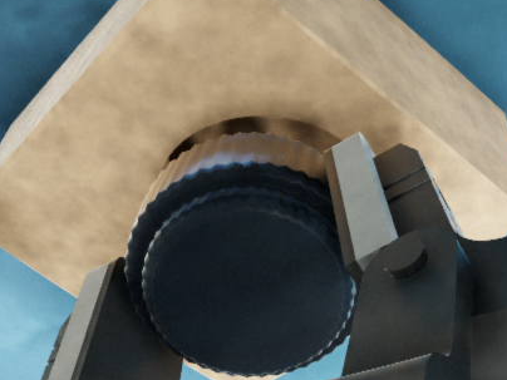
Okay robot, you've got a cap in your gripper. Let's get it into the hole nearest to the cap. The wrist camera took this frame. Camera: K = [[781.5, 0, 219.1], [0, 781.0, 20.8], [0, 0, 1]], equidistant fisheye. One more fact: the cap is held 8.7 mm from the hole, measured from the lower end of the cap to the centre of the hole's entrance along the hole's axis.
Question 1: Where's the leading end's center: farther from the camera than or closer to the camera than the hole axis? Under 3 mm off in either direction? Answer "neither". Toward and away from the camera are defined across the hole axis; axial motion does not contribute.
neither
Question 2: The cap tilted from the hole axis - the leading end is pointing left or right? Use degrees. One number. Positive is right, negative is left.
-1
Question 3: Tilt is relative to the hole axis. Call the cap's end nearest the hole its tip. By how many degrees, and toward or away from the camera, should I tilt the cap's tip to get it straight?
17 degrees, toward the camera.
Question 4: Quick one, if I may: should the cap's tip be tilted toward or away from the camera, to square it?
Toward
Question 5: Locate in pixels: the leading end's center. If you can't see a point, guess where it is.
(253, 238)
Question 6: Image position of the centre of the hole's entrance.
(267, 207)
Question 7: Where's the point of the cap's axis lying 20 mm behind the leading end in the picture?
(246, 296)
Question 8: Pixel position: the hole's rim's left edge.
(156, 191)
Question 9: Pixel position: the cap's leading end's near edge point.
(267, 131)
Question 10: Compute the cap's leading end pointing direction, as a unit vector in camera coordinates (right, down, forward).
[0.09, -0.21, 0.97]
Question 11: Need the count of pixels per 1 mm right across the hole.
5.3
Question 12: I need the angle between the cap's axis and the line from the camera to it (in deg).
28°
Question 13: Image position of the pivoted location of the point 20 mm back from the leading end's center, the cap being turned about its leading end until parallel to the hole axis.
(239, 322)
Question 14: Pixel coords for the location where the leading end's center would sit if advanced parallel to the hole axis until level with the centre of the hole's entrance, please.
(258, 206)
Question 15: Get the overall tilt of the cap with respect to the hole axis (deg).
17°
